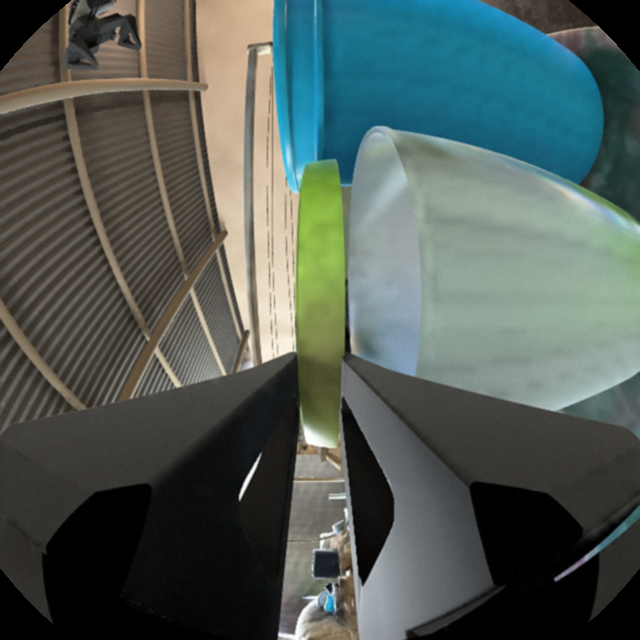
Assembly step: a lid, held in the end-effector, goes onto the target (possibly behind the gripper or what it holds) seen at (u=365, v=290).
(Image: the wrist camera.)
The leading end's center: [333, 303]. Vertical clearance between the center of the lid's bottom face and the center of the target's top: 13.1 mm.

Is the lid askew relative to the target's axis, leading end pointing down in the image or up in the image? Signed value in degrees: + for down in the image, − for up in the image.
1
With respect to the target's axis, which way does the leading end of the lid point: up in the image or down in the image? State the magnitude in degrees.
down, 1°
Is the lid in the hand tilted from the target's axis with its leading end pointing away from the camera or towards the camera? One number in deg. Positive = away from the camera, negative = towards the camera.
-1
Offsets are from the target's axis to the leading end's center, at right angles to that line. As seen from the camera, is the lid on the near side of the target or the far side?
far
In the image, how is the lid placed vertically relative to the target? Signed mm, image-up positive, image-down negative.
-5.9 mm
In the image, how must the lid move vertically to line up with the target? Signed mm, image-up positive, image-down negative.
+5.9 mm
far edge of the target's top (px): [348, 293]
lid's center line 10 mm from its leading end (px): [313, 303]
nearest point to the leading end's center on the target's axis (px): [335, 290]
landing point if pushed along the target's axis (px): [359, 303]
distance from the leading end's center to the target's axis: 20.3 mm
